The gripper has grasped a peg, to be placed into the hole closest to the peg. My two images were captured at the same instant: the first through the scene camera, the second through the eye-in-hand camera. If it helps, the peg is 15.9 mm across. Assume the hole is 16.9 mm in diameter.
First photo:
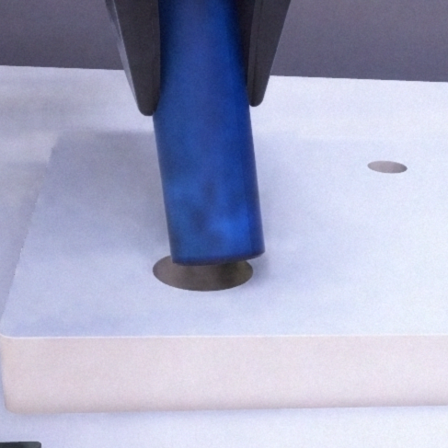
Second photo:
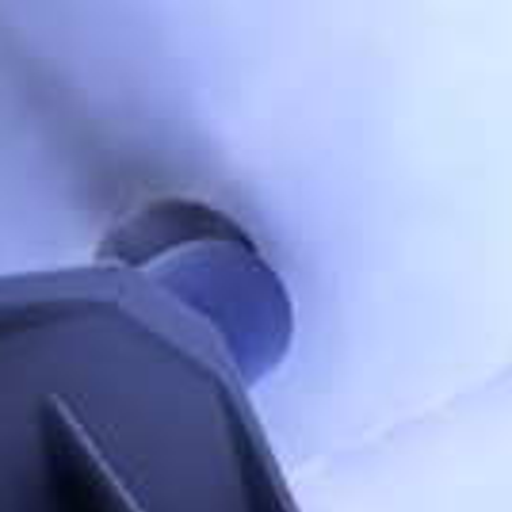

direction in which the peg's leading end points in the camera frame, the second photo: [0.30, 0.02, 0.96]
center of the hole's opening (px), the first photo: x=203, y=269
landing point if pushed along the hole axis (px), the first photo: x=218, y=279
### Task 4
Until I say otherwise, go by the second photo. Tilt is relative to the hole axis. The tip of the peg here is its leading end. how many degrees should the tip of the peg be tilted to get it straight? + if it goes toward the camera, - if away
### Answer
+8°
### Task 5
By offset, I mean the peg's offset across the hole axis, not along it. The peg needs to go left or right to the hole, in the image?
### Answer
Left
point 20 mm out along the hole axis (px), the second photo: x=156, y=368
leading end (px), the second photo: x=216, y=316
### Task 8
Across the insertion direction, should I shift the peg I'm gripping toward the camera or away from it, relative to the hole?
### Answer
I should shift it toward the camera.
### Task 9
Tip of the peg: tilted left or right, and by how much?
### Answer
Right by 16°
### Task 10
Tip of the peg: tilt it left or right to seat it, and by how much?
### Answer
Left by 16°
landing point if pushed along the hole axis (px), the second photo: x=219, y=300
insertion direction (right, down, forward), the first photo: [-0.08, 0.88, 0.47]
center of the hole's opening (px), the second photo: x=176, y=280
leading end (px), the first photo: x=219, y=258
